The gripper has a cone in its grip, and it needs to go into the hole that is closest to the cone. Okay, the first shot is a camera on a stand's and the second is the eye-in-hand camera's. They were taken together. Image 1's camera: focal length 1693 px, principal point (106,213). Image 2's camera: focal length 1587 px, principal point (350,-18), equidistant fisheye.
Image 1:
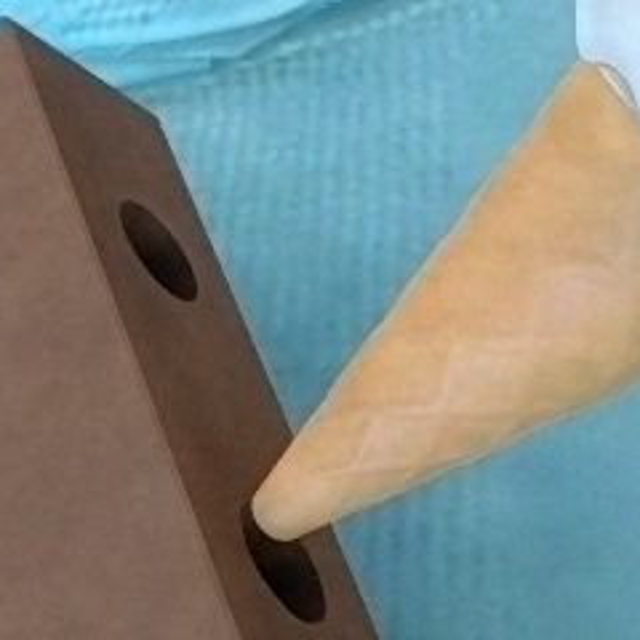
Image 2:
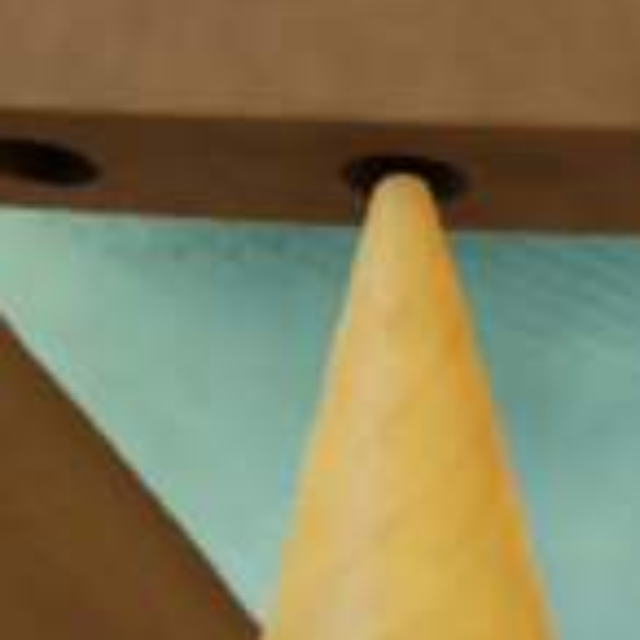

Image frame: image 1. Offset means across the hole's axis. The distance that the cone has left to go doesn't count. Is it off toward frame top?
Yes
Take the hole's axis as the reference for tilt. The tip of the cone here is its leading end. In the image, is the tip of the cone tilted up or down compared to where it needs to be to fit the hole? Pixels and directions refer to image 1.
down
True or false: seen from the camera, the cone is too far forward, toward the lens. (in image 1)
True
